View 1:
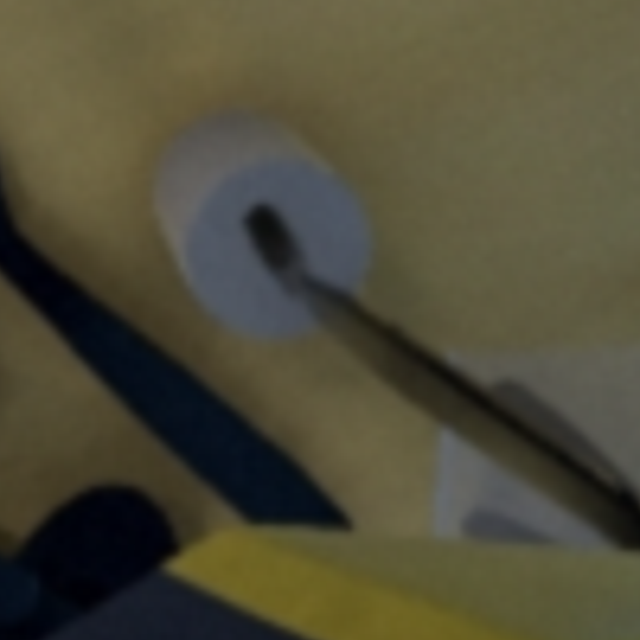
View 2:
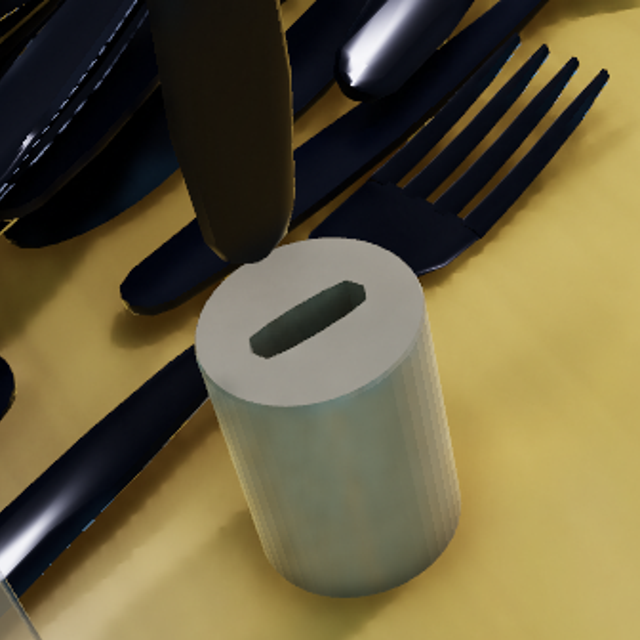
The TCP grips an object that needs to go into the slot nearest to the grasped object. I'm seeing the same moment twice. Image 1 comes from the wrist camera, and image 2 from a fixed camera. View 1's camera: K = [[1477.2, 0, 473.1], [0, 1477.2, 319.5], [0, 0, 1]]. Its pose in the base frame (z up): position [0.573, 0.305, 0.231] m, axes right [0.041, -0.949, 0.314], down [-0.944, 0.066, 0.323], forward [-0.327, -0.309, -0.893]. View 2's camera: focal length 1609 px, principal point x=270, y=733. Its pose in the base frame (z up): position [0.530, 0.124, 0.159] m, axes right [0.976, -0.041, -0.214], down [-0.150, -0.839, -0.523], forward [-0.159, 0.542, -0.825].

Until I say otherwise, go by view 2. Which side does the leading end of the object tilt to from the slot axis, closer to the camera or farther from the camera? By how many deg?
6 degrees farther
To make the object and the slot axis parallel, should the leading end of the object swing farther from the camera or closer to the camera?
Closer
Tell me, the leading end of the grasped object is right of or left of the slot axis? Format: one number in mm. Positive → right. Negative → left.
-3.5
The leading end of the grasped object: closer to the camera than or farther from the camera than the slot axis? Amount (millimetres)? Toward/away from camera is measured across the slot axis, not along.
1.6 mm closer
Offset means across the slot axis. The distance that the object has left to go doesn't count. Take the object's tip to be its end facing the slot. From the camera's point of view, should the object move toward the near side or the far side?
Toward the far side.
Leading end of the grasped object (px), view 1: x=312, y=299
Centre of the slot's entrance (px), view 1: x=279, y=251
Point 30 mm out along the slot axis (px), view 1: x=326, y=318
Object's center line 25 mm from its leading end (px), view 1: x=375, y=346
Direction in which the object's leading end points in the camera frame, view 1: [-0.41, -0.24, 0.88]
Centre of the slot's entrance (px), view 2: x=307, y=319
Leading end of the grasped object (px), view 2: x=257, y=252
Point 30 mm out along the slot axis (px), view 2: x=249, y=99
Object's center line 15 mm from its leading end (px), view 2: x=235, y=146
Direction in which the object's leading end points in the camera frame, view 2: [0.14, 0.45, 0.88]
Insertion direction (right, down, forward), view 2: [0.21, 0.52, 0.83]
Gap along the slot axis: 12.7 mm
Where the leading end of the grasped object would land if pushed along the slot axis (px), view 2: x=281, y=336
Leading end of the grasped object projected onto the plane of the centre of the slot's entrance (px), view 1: x=293, y=271
